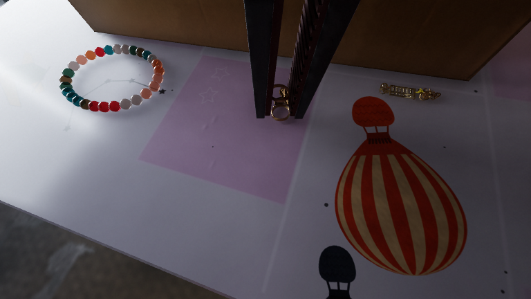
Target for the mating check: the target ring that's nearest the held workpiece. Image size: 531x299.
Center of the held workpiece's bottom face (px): (279, 94)
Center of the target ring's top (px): (280, 111)
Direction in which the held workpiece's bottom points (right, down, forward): [-0.05, 0.49, 0.87]
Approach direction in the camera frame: [0.10, 0.45, 0.89]
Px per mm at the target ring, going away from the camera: 1.3
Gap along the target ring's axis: 15.9 mm
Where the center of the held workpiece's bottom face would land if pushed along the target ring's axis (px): (280, 111)
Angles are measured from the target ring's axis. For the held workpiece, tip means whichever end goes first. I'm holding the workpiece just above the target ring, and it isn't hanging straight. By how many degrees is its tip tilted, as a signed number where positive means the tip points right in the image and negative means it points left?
-8°
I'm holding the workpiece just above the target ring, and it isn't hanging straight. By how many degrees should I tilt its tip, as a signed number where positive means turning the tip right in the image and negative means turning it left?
8°
